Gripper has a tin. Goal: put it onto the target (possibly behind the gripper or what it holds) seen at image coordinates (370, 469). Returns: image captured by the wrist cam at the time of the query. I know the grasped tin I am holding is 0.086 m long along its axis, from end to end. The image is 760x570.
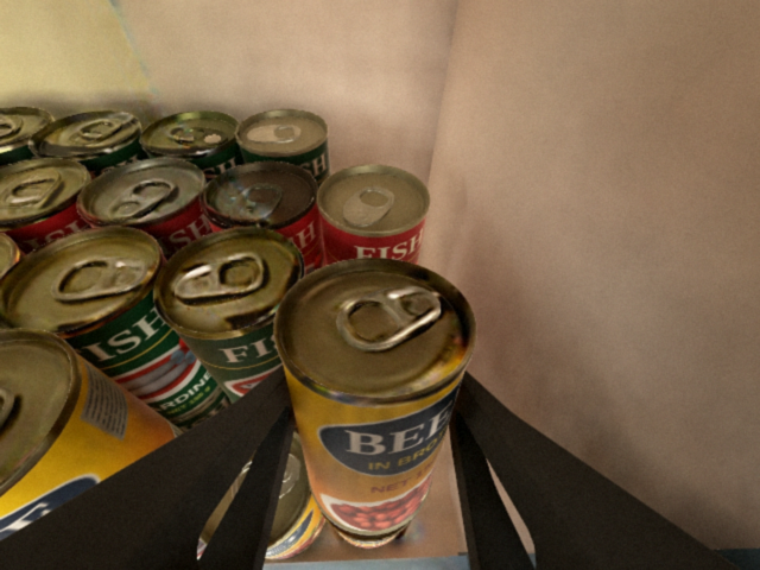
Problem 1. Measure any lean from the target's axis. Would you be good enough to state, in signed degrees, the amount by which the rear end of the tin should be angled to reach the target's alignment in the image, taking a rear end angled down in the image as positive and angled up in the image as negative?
+11.8°
